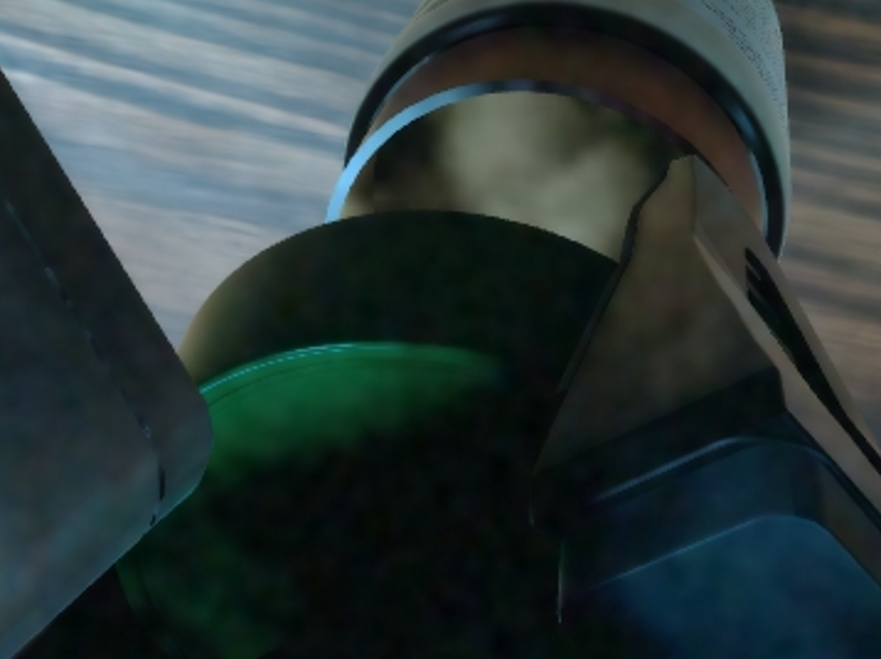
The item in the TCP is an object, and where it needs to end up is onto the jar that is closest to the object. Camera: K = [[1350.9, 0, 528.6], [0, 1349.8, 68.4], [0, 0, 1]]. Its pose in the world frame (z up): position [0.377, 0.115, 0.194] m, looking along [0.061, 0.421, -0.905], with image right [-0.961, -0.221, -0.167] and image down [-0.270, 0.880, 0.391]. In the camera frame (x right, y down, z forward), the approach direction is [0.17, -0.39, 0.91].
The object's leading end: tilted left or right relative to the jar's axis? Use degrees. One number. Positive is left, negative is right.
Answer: +5

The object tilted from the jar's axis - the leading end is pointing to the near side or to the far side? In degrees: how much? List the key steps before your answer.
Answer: Leading end at [454, 447]
20 mm back along its center line: [424, 588]
If it were straight, that would be at [412, 573]
The difference has a component of 11.1 px to the far side
At about 7.21 px/mm, that's 11.1 / 7.21 = 1.5 mm
Its rear end leans asin(1.5 / 20) = 4° that way, so its leading end points to the near side
So: near side, 4 deg

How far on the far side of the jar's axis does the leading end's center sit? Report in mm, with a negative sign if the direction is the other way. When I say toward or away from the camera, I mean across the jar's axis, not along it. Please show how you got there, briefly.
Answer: Leading end at [454, 447], jar at [536, 283]
Gap along the axis ≈ 28.1 mm
Pushed straight on, it lands at [499, 313]
Its miss has a component of 40.3 px to the far side
Scale that way ≈ 6.25 px/mm
Offset = 40.3 / 6.25 = 6.4 mm
So: +6.4

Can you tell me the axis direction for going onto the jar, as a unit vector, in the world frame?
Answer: [0.00, 0.00, -1.00]

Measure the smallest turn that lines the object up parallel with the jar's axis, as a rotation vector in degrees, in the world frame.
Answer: [5, 5, 0]

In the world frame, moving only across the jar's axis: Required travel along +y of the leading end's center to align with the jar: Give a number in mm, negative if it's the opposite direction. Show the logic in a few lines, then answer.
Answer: Move right ≈ 3.4 mm, along [-1.00, 0.04, 0.00]
Move to the far side ≈ -6.5 mm, along [0.04, 1.00, 0.00]
y: 3.4 × 0.04 + -6.5 × 1.0 = -6.4 mm
So: -6.4

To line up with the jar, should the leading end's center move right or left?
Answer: right

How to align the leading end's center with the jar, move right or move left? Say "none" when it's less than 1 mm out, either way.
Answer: right
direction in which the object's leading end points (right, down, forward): [0.11, -0.48, 0.87]
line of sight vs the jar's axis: 34 deg
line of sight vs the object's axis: 45 deg
